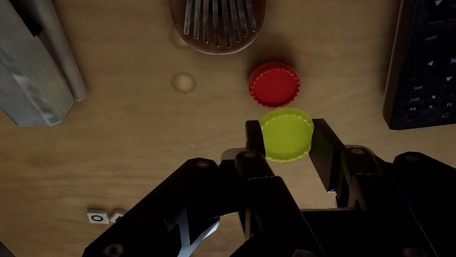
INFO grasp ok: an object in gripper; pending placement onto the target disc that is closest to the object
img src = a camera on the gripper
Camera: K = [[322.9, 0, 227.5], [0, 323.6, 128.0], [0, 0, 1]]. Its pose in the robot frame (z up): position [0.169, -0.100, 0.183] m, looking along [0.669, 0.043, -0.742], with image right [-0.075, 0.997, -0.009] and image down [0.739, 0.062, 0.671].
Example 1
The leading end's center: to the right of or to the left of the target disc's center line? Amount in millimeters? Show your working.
Leading end at (283, 132), target disc at (275, 89)
Gap along the axis ≈ 44.7 mm
Pushed straight on, it lands at (275, 84)
Its miss has a component of 0.9 px right
Scale that way ≈ 1.59 px/mm
Offset = 0.9 / 1.59 = 0.6 mm
Final answer: Right, 0.6 mm
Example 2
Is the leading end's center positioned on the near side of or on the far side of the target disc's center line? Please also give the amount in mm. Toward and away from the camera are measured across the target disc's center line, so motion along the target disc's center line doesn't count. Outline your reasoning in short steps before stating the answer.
Leading end at (283, 132), target disc at (275, 89)
Gap along the axis ≈ 44.7 mm
Pushed straight on, it lands at (275, 84)
Its miss has a component of 4.7 px to the near side
Scale that way ≈ 1.28 px/mm
Offset = 4.7 / 1.28 = 3.7 mm
Final answer: Near side, 3.7 mm
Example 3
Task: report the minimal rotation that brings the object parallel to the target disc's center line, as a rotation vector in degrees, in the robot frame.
[0, 7, 0]
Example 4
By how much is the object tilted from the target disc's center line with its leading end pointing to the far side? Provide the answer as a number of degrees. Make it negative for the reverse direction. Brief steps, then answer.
If it were straight, the object would be seen about 44° from end-on
It's seen about 37° from end-on
Its tail end leans 44 - 37 = 7° to the near side, so its leading end points to the far side
Final answer: 7
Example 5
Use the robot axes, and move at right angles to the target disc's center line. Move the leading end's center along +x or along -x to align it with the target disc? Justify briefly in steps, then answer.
Move right ≈ -0.6 mm, along [-0.31, 0.95, 0.00]
Move to the far side ≈ 3.7 mm, along [0.95, 0.31, 0.00]
x: -0.6 × -0.31 + 3.7 × 0.95 = 3.7 mm
Final answer: +x
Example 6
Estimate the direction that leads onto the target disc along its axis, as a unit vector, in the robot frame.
[0.00, 0.00, -1.00]
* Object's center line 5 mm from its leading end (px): (285, 138)
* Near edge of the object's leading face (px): (279, 107)
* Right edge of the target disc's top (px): (300, 84)
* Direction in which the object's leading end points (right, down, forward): [-0.01, -0.58, 0.82]
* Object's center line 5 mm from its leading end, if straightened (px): (285, 138)
